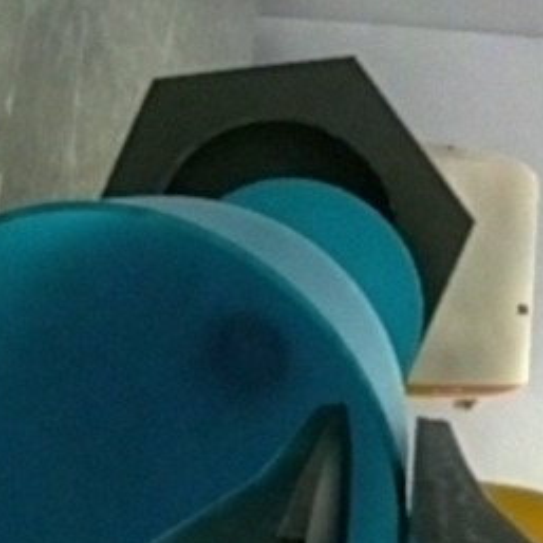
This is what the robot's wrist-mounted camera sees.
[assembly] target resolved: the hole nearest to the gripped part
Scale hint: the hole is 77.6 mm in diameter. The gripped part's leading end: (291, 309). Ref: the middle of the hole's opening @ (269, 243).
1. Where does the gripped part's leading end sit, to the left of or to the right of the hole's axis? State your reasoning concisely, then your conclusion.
Leading end at (291, 309), hole at (269, 243)
Gap along the axis ≈ 11.3 mm
Pushed straight in, it lands at (294, 307)
Its miss has a component of 25.0 px to the right
Scale that way ≈ 3.29 px/mm
Offset = 25.0 / 3.29 = 7.6 mm
So: right
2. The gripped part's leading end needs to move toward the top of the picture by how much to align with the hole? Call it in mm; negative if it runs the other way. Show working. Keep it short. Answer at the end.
Leading end at (291, 309), hole at (269, 243)
Gap along the axis ≈ 11.3 mm
Pushed straight in, it lands at (294, 307)
Its miss has a component of 63.3 px toward the bottom of the picture
Scale that way ≈ 3.31 px/mm
Offset = 63.3 / 3.31 = 19.1 mm
So: 19.1
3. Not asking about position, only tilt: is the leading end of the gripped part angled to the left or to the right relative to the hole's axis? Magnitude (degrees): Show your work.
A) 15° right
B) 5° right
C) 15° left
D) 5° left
Leading end at (291, 309)
50 mm back along its center line: (258, 343)
If it were straight, that would be at (274, 324)
The difference has a component of 17.1 px to the left
At about 4.1 px/mm, that's 17.1 / 4.1 = 4.2 mm
Its back end leans asin(4.2 / 50) = 5° that way, so its leading end points to the right
So: B
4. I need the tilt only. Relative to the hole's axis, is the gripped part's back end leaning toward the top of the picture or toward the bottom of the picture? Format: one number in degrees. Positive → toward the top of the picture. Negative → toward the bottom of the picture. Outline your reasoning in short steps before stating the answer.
Leading end at (291, 309)
50 mm back along its center line: (258, 343)
If it were straight, that would be at (274, 324)
The difference has a component of 19.8 px toward the bottom of the picture
At about 4.11 px/mm, that's 19.8 / 4.11 = 4.8 mm
Its back end leans asin(4.8 / 50) = 6° that way, so its leading end points toward the top of the picture
So: -6
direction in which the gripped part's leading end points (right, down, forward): [0.01, -0.06, 1.00]
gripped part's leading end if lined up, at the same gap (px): (265, 244)
